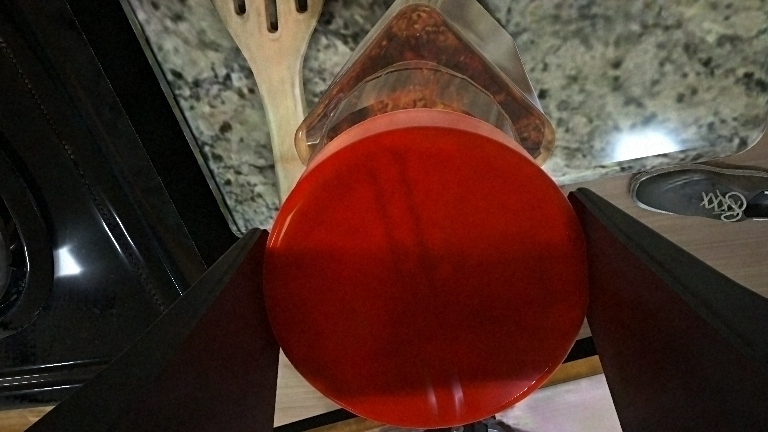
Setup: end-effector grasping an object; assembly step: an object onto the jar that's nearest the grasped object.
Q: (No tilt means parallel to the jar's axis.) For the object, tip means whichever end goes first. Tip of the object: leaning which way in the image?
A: Left

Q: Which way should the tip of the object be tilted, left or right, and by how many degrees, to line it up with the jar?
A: Right, 4 degrees

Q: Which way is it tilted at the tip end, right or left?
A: left

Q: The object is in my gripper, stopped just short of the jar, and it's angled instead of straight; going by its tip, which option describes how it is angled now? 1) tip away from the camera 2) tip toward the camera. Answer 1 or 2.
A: 1

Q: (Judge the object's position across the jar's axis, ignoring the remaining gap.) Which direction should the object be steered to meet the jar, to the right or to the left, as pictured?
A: It should be steered to the left.

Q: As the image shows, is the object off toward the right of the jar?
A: Yes

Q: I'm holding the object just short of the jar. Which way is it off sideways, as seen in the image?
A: Right.

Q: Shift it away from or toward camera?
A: Toward
